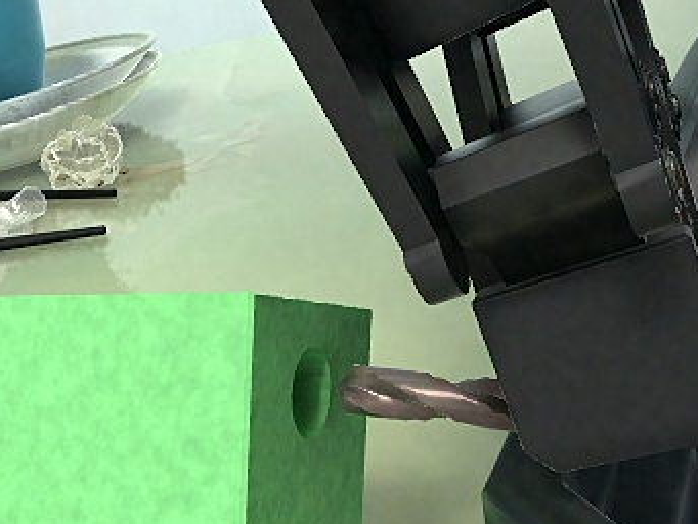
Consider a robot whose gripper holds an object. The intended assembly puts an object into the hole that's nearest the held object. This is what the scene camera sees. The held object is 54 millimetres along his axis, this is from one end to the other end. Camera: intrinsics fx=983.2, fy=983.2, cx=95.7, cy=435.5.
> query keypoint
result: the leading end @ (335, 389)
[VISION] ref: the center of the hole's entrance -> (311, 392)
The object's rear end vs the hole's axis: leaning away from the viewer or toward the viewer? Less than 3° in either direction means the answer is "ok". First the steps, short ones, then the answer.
If it were straight, the object would be seen about 67° from end-on
It's seen about 75° from end-on
Its rear end leans 75 - 67 = 8° away from the viewer, so its leading end points toward the viewer
Answer: Away
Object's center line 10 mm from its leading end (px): (426, 397)
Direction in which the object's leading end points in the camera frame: [-0.87, -0.11, 0.48]
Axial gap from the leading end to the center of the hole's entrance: 2.5 mm
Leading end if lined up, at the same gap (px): (332, 393)
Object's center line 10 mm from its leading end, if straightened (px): (424, 393)
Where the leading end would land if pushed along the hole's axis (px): (314, 388)
